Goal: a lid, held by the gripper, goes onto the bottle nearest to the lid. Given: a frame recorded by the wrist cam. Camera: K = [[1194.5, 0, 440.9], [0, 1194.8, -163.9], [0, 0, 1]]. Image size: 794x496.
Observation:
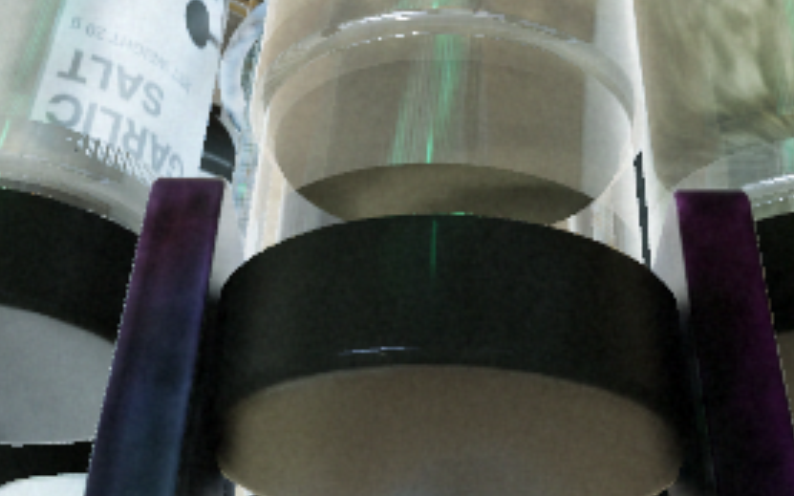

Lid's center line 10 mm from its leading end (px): (445, 432)
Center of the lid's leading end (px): (447, 324)
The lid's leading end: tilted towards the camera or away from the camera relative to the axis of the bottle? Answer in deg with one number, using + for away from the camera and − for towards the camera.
0
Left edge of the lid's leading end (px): (218, 318)
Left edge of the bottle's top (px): (272, 155)
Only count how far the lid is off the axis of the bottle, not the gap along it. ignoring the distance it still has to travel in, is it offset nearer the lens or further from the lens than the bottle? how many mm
further from the lens, 2.2 mm
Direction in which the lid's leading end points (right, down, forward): [0.03, -0.70, 0.71]
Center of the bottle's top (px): (446, 160)
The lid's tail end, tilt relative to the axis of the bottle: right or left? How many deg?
0°
